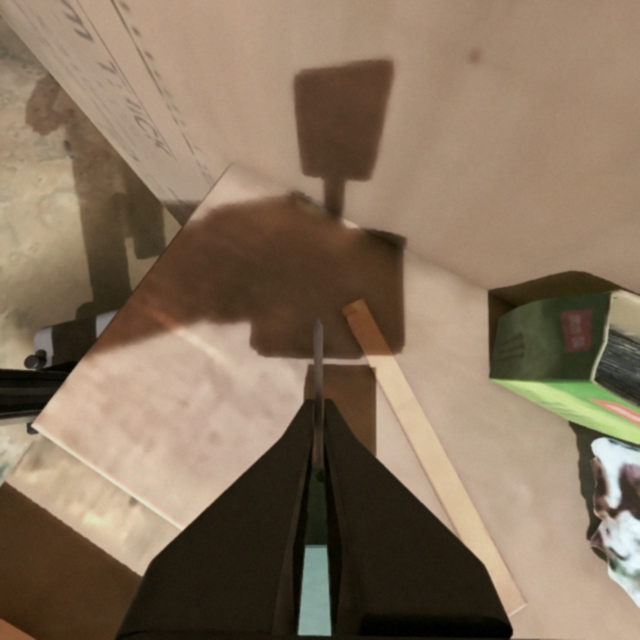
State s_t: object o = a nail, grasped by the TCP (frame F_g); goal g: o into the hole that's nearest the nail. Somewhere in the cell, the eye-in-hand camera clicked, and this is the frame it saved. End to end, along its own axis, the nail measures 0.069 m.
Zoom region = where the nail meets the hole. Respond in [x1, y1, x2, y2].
[240, 400, 390, 550]
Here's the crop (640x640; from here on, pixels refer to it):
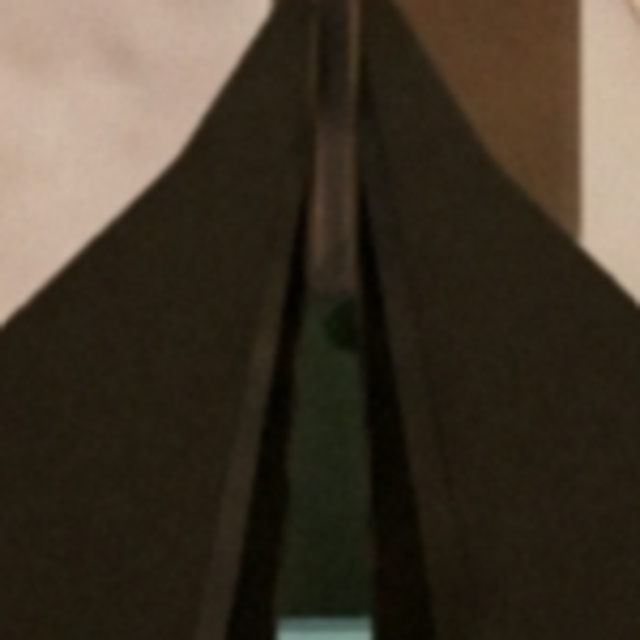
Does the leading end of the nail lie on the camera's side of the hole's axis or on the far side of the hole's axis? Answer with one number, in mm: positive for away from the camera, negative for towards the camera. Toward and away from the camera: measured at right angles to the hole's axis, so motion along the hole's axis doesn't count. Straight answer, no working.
-5.7
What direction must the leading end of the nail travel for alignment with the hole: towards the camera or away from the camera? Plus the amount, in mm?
away, 5.7 mm
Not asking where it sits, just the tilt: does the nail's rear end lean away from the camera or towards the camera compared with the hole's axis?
towards
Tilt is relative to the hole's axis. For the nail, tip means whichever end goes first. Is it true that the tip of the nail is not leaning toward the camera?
Yes
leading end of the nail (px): [333, 272]
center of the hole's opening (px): [357, 326]
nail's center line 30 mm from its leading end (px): [333, 33]
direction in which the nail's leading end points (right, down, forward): [0.00, 0.94, 0.35]
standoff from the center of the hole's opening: 11.5 mm
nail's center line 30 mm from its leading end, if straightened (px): [338, 7]
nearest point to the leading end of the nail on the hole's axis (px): [359, 235]
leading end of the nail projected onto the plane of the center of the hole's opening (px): [331, 367]
